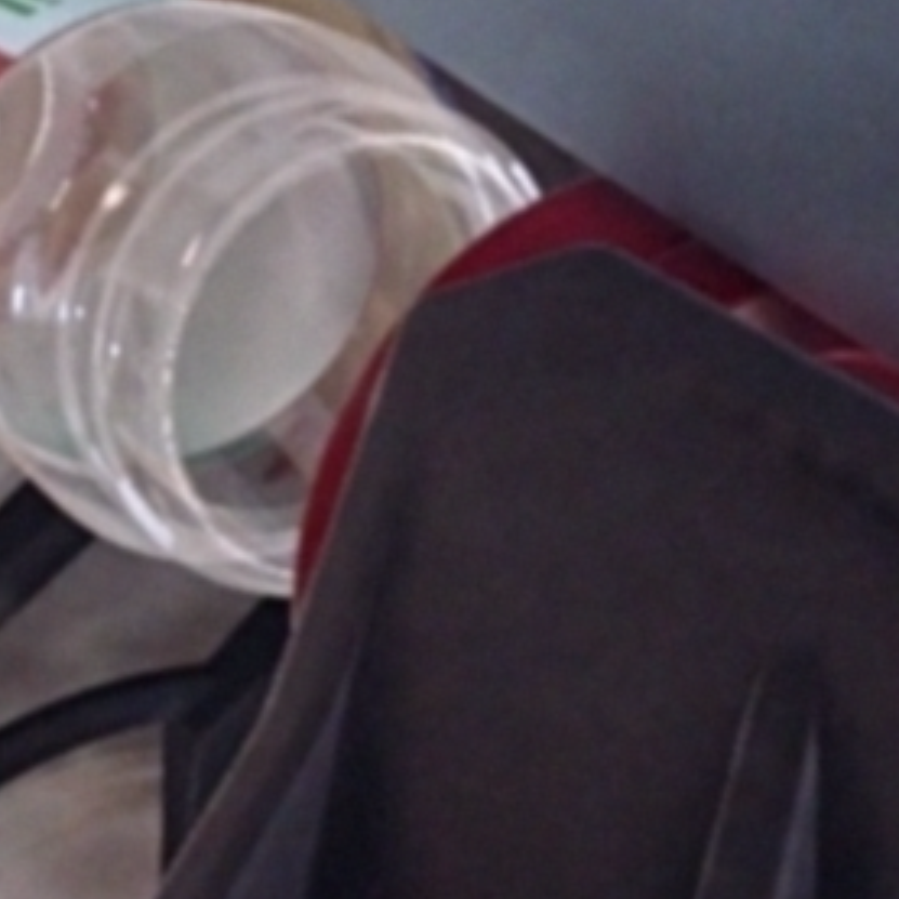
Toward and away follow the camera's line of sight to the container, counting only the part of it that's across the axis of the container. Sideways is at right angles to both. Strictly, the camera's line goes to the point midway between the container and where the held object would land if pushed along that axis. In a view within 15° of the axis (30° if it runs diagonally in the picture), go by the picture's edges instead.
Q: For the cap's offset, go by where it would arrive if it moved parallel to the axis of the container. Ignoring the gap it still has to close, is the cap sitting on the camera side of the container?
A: Yes
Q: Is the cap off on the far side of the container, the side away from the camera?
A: No
